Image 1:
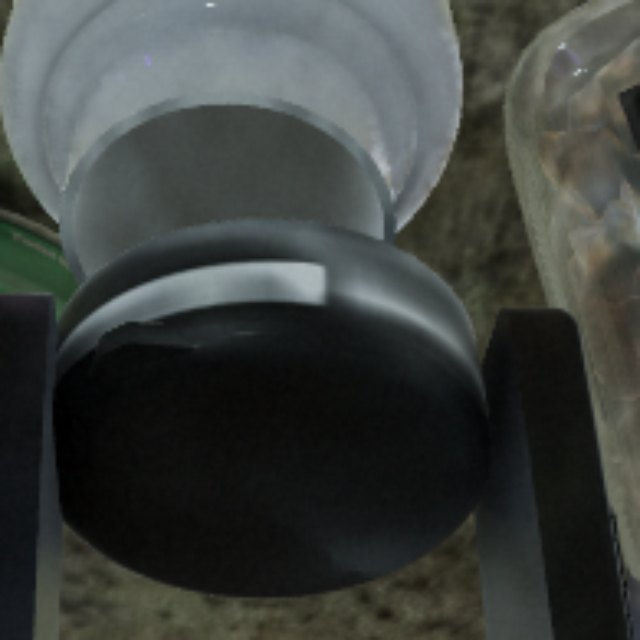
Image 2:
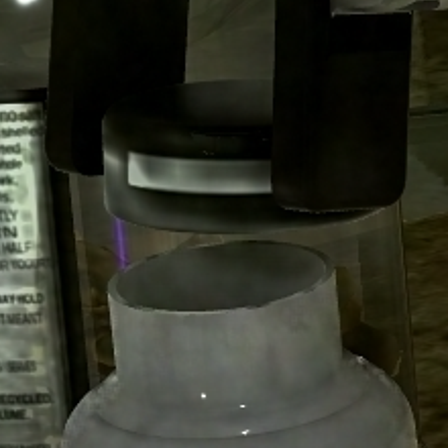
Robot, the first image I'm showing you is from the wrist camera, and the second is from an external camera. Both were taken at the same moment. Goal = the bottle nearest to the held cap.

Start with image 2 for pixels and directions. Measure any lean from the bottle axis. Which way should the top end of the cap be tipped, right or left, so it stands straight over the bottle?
It should be tipped left.

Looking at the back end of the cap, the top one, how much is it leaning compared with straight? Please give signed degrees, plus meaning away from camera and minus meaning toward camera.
+5°

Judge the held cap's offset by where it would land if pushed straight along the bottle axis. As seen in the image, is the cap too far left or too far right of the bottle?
Too far right

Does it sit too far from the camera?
Yes.
